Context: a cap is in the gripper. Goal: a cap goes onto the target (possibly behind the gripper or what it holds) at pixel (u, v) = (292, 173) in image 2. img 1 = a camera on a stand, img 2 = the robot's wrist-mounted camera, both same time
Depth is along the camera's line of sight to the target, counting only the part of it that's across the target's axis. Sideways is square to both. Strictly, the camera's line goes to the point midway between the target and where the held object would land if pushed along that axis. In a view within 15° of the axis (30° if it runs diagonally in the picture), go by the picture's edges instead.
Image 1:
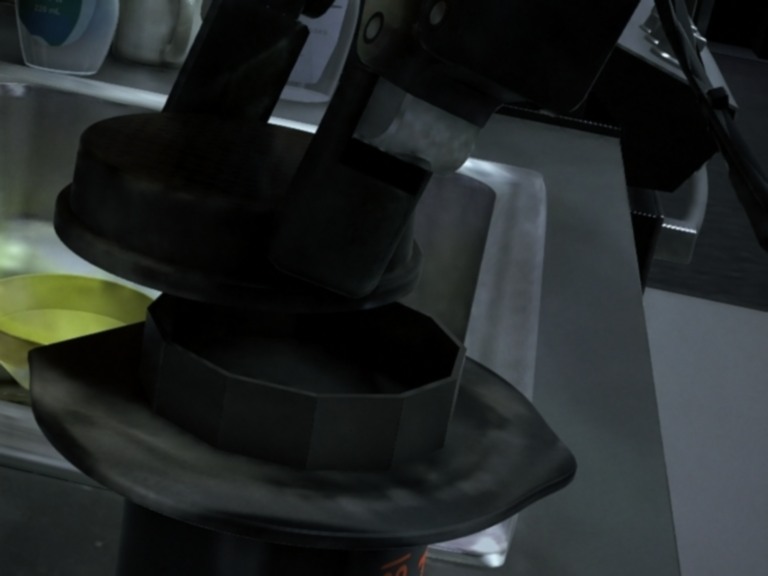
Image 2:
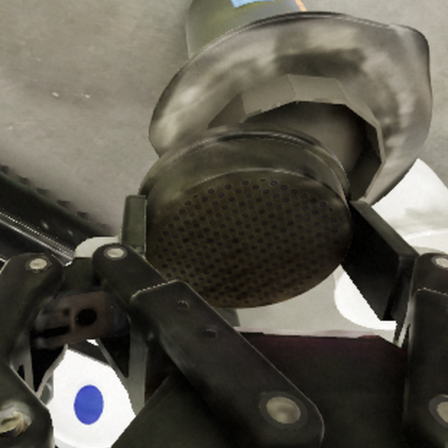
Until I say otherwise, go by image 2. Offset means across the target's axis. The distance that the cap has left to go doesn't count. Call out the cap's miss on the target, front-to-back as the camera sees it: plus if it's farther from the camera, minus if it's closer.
+1.7 mm

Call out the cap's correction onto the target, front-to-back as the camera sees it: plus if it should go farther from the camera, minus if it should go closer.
-1.7 mm

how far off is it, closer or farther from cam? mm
farther, 1.7 mm

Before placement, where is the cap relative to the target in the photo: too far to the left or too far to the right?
It's too far to the left.

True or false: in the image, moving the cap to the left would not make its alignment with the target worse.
False

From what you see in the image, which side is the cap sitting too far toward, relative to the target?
The left
